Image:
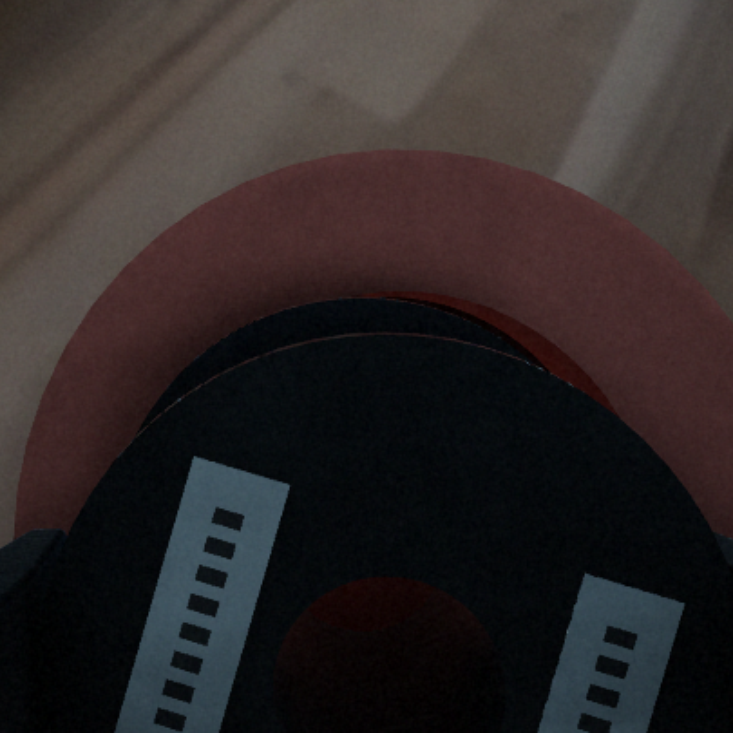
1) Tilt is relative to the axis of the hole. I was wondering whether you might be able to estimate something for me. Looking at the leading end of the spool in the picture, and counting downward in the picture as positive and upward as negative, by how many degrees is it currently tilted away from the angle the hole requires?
-8°

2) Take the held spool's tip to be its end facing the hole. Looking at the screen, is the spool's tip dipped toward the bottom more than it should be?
No

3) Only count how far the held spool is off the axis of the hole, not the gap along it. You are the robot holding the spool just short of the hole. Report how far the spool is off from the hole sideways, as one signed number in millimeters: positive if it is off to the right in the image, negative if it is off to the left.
-6.7 mm
